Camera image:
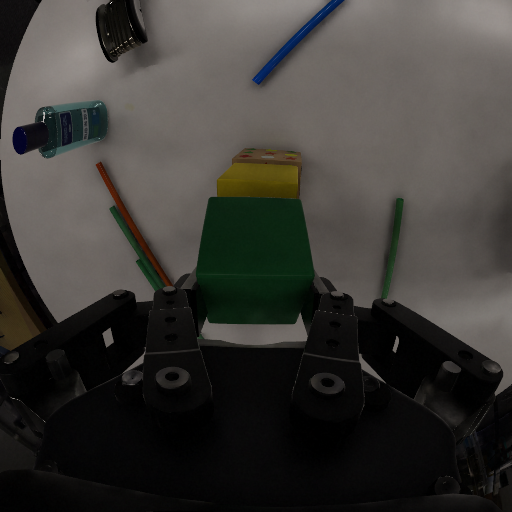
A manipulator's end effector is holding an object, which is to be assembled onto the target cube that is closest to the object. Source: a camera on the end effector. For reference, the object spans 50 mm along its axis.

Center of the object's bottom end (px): (253, 227)
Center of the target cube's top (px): (255, 218)
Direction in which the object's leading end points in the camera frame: [-0.01, -0.79, 0.62]
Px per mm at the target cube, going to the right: 1.6
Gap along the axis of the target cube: 13.0 mm
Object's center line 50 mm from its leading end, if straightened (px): (236, 278)
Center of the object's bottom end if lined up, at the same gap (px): (252, 227)
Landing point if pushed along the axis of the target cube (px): (256, 219)
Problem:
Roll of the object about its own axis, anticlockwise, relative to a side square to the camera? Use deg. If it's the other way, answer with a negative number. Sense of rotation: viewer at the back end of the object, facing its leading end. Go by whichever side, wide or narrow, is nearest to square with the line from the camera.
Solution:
-2
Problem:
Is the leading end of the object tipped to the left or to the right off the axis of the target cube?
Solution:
Left
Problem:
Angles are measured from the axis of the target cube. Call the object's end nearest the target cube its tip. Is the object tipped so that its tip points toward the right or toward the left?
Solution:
Its tip points toward the left.
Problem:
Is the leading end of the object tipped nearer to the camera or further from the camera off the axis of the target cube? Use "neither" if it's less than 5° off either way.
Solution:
Nearer
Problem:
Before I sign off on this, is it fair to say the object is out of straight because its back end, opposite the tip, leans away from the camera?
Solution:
Yes
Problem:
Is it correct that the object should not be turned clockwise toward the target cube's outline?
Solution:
Yes
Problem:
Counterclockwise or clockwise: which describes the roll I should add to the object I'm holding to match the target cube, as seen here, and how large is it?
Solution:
Counterclockwise, 3°.
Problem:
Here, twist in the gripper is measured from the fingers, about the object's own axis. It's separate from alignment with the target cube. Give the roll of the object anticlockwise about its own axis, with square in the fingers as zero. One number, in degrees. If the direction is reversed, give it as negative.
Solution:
-2
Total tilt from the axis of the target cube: 22°
